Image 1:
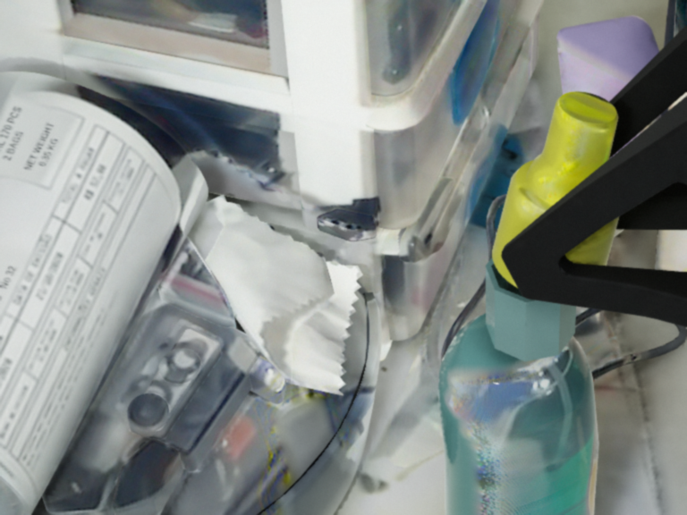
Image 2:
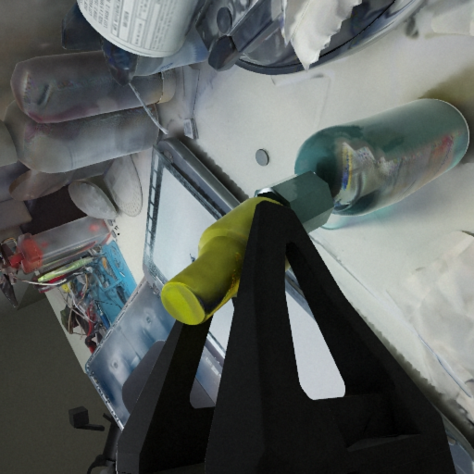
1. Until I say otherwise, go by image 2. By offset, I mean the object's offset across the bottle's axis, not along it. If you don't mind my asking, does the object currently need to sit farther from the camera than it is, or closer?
closer

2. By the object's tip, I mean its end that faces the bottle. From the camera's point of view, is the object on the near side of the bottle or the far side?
The far side.

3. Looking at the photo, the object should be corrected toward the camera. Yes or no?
Yes

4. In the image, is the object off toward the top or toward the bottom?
Bottom

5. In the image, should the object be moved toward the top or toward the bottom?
Top

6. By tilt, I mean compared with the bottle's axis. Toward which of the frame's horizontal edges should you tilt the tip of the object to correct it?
Toward the bottom edge

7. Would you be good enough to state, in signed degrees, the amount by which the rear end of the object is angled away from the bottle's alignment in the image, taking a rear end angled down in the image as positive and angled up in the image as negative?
+8°

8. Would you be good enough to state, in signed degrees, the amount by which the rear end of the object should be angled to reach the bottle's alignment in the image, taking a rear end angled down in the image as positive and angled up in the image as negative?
-8°

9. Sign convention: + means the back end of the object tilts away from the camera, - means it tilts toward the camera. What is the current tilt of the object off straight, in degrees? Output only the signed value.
-11

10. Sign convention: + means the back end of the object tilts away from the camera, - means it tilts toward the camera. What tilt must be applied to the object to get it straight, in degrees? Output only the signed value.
+11
